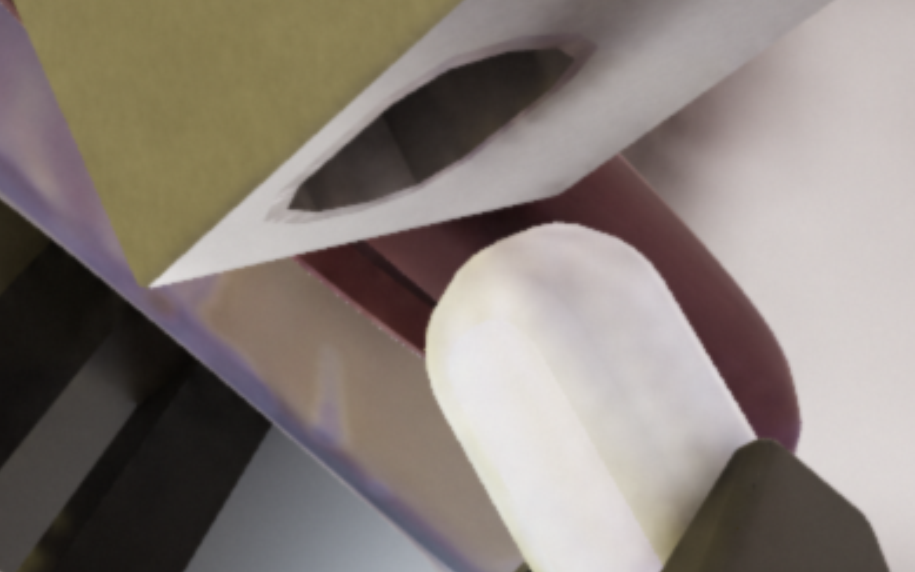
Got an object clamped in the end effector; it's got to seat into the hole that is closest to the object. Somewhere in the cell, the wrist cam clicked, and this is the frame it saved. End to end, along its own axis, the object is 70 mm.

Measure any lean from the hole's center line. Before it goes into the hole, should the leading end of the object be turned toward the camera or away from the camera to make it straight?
away

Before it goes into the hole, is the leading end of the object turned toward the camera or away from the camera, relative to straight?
toward

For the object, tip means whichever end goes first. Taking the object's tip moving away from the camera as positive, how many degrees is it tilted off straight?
-3.3°

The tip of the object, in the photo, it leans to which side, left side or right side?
left

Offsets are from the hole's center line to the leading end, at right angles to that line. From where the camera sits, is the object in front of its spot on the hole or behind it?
behind

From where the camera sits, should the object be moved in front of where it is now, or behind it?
in front
